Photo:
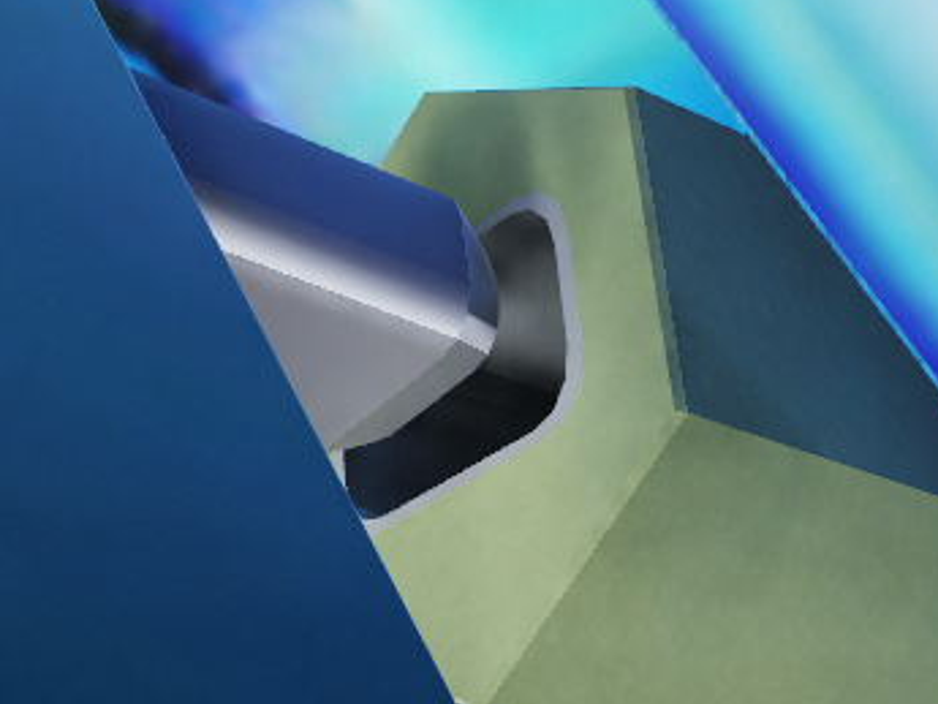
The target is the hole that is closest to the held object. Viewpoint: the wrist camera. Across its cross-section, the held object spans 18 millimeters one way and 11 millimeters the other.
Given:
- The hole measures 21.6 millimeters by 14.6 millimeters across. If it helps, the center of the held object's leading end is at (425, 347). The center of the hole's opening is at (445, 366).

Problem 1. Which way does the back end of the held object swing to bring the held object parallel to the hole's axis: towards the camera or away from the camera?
towards
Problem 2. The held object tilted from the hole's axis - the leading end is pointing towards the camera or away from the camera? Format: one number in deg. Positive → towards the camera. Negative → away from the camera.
2
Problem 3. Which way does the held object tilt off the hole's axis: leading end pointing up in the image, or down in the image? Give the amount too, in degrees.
down, 2°
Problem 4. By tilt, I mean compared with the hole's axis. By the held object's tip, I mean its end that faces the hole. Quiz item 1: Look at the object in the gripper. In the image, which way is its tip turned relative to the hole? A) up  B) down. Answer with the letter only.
B
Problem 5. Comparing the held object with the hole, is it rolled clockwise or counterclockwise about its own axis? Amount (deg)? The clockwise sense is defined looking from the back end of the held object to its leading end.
counterclockwise, 5°
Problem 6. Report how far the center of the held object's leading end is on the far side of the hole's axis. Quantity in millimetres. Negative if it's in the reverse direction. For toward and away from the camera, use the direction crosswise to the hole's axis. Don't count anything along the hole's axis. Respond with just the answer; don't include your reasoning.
-2
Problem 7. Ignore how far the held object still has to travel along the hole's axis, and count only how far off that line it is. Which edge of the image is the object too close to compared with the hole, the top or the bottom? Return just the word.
top
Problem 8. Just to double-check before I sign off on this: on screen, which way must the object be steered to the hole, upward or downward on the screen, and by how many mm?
Downward, 1 mm
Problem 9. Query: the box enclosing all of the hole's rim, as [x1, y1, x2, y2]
[337, 188, 575, 537]
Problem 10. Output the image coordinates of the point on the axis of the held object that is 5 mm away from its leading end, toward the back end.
(358, 323)
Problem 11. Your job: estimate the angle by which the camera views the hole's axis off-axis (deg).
54°
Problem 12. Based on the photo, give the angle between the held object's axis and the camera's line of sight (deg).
57°
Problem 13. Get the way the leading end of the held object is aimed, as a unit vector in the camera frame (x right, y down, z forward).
[0.82, 0.36, 0.45]
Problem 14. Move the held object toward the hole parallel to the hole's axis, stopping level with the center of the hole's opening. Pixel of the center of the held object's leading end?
(463, 360)
